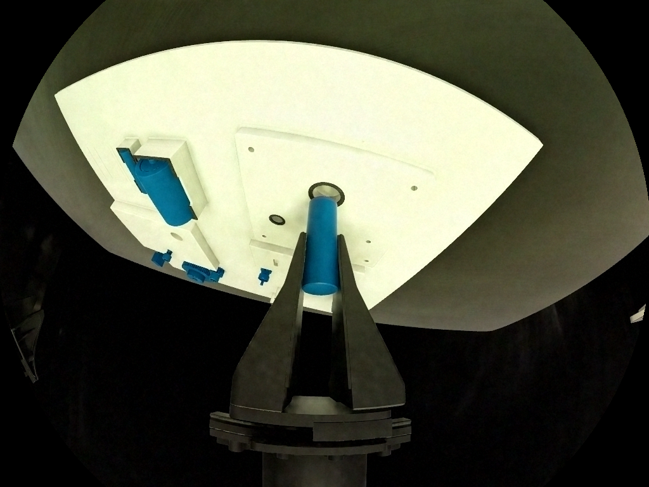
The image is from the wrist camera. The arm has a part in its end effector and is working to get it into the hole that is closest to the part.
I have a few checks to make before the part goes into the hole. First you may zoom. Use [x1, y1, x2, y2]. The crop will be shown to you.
[230, 130, 410, 310]
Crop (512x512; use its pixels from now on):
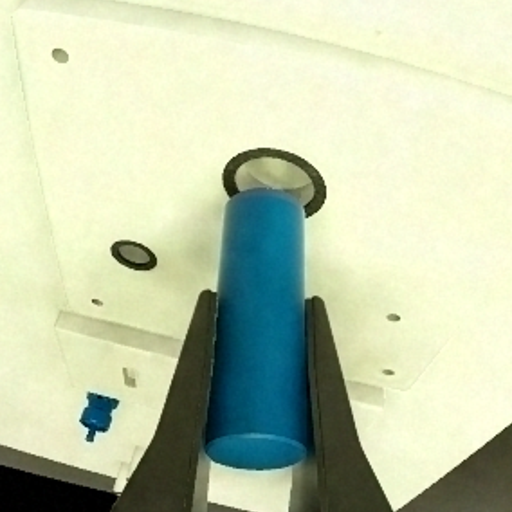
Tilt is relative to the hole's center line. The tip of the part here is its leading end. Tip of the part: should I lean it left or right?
Right.
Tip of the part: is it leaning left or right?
Left.
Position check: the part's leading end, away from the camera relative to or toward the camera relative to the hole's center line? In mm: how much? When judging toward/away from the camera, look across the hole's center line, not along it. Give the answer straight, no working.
toward, 3.5 mm
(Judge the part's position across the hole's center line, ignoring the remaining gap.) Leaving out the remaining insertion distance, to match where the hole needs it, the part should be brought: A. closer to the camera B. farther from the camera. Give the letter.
B
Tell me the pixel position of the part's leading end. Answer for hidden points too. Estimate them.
(263, 213)
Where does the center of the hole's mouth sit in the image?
(273, 187)
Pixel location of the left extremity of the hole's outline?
(234, 177)
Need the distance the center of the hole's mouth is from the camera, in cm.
13.5 cm
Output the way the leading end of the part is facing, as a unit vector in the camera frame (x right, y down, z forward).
[0.02, -0.85, 0.52]
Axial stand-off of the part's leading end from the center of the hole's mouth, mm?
10.7 mm
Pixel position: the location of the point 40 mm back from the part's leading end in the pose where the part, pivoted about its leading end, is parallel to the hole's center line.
(216, 397)
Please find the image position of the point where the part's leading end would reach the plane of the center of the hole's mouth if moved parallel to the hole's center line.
(274, 175)
